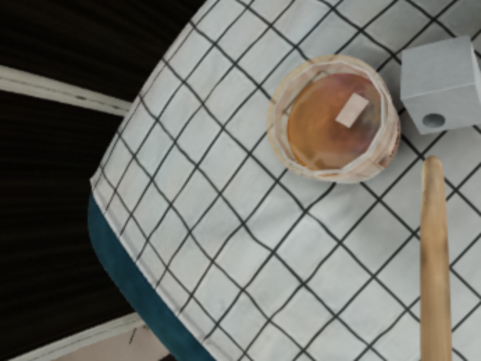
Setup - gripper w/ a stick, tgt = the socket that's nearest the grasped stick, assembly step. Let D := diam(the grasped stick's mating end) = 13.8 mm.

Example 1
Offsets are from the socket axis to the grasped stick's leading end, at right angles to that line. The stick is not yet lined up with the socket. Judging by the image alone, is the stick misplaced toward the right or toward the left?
Toward the left
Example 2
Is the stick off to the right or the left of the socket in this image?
The left
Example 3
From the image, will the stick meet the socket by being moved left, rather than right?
No
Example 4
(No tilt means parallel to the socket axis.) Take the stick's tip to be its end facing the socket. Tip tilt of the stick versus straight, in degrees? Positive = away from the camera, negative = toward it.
+2°
